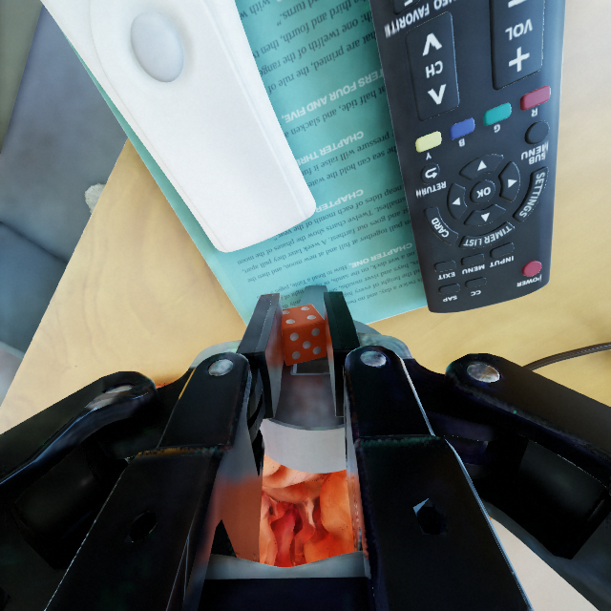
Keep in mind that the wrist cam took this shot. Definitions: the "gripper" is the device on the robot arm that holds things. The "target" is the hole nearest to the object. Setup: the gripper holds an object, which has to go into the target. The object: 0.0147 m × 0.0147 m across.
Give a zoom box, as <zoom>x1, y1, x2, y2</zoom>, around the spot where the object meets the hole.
<zoom>250, 280, 370, 400</zoom>
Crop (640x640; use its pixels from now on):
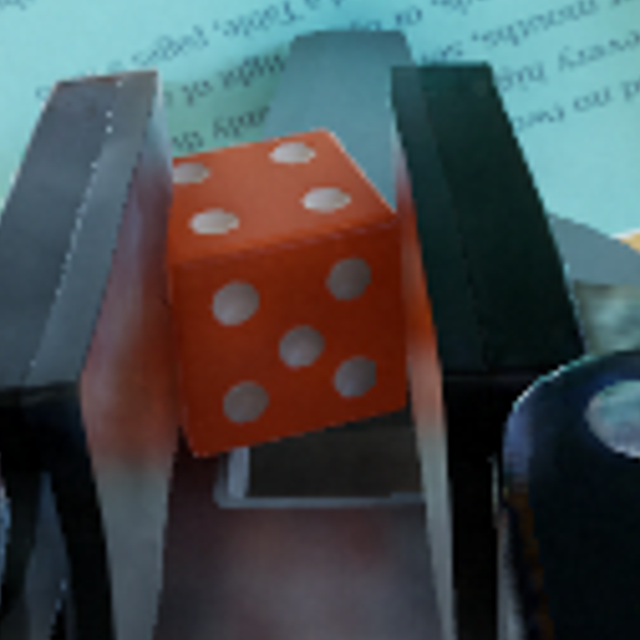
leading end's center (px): x=273, y=377
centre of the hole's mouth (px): x=353, y=410
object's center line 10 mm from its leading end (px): x=262, y=250
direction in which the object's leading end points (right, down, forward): [0.07, 0.90, 0.42]
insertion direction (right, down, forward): [0.06, 0.86, 0.50]
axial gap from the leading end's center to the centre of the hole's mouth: 1 mm
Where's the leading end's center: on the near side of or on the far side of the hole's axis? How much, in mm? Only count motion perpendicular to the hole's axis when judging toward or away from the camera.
3 mm to the far side
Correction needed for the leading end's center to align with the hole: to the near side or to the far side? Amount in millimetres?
3 mm to the near side
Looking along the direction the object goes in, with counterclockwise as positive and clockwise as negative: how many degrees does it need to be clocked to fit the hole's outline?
-19°
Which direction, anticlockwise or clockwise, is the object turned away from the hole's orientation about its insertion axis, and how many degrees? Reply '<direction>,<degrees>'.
anticlockwise,19
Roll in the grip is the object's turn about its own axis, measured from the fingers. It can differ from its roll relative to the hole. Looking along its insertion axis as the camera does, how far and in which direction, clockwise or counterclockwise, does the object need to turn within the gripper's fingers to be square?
It needs to turn 17° clockwise in the fingers.
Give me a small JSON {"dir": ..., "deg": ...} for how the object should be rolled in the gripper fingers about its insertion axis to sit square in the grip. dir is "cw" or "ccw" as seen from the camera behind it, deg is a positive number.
{"dir": "cw", "deg": 17}
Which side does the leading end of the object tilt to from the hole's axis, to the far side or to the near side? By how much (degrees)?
5° to the near side
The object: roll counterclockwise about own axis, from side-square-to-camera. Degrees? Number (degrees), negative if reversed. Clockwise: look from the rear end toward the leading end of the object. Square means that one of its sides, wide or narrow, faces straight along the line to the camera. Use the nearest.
13
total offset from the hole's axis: 6 mm
